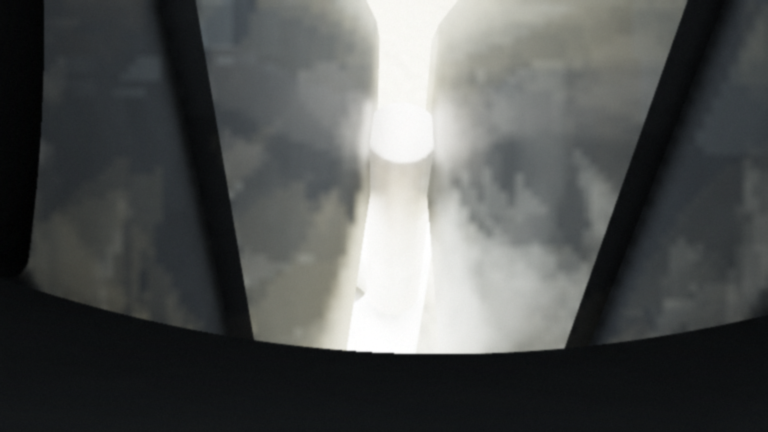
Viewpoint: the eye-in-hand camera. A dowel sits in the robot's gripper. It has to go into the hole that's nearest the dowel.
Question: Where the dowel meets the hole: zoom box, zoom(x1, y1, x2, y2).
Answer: zoom(270, 160, 510, 400)
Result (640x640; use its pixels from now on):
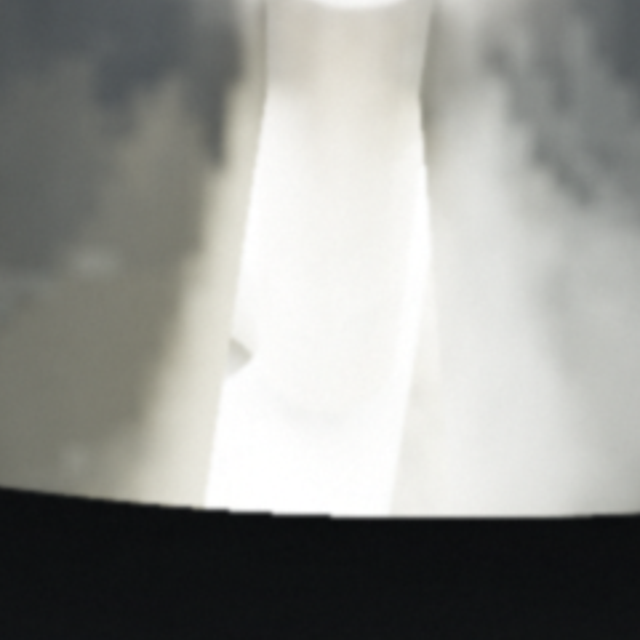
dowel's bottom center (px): (327, 349)
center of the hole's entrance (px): (191, 313)
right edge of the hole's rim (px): (269, 312)
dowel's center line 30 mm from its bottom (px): (340, 119)
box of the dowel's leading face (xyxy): [258, 287, 396, 414]
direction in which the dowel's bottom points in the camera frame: [-0.01, 0.48, 0.88]
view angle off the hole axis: 24°
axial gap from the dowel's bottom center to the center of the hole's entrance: 3.6 mm
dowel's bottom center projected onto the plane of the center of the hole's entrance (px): (326, 370)
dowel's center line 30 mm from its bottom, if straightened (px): (342, 125)
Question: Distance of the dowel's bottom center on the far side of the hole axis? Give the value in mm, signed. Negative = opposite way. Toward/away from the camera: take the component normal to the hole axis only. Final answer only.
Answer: -4.2
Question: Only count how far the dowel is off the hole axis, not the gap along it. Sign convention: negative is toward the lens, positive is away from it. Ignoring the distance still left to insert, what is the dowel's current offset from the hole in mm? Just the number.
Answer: -4.2
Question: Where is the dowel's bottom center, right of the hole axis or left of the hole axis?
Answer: right
